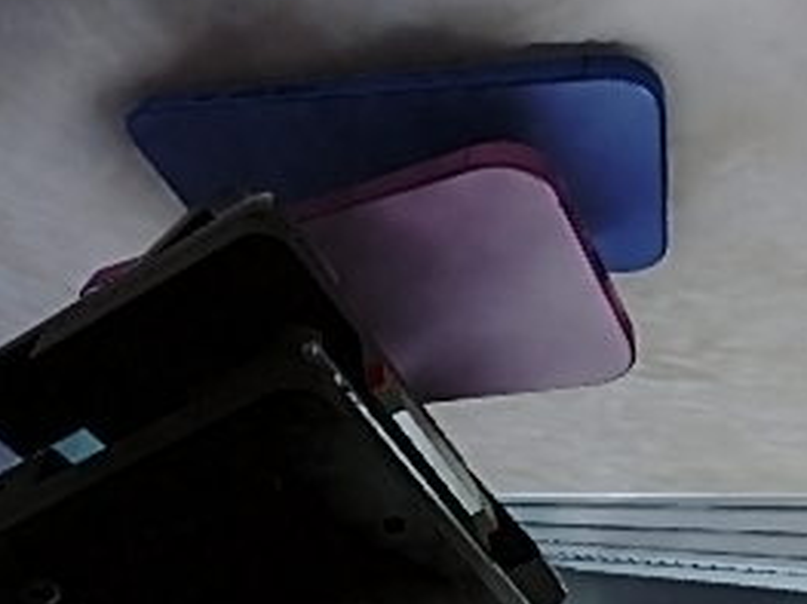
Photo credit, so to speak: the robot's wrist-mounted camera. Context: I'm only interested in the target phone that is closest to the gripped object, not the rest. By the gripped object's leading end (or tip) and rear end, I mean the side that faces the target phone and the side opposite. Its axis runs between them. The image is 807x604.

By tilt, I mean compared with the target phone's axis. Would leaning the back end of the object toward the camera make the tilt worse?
Yes

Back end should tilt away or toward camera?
away

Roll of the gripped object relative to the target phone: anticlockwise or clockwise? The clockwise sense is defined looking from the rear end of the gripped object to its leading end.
anticlockwise

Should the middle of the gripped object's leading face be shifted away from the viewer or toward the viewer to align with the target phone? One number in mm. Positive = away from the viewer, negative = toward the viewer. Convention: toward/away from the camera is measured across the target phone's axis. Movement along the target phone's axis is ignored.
-16.7

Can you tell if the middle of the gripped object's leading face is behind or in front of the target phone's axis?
behind
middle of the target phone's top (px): (373, 191)
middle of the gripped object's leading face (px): (327, 309)
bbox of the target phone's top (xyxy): [105, 71, 666, 279]
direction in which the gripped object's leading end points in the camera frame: [0.27, -0.65, 0.71]
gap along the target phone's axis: 31.1 mm
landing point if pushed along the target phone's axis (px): (359, 221)
